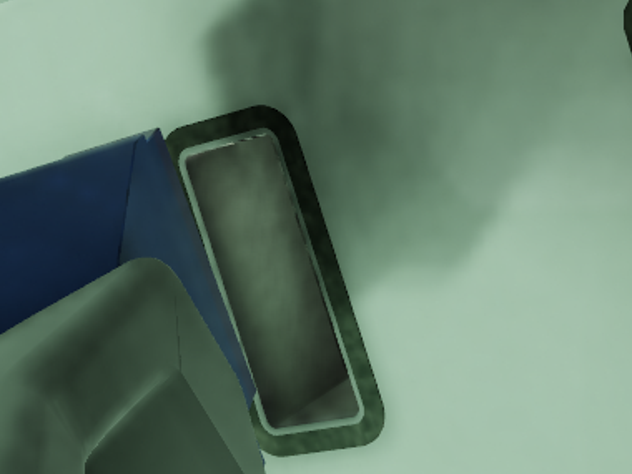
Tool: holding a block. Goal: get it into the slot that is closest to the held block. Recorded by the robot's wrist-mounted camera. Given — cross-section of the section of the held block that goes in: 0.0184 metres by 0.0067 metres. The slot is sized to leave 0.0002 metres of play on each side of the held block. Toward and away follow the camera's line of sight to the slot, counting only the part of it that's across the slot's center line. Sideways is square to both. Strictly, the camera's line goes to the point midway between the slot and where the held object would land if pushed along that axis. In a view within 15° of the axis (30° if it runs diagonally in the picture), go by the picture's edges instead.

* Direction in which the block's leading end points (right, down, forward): [0.20, -0.16, 0.97]

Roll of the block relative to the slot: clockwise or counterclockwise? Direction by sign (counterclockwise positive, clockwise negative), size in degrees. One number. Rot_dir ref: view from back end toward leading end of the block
-1
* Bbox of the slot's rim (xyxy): [184, 135, 355, 425]
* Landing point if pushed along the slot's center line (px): [232, 239]
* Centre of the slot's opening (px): [268, 283]
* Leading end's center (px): [160, 274]
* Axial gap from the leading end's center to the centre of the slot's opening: 8.5 mm

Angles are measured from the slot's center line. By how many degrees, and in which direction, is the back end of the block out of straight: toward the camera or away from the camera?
21°, toward the camera
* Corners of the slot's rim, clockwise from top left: [184, 158], [266, 135], [355, 412], [270, 425]

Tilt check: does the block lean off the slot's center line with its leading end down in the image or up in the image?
Up

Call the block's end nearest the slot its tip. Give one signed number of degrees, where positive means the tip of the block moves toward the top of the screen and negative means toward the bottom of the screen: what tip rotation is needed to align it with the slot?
-11

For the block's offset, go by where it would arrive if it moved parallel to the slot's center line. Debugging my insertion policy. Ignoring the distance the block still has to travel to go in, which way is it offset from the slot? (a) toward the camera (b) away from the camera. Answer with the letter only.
b
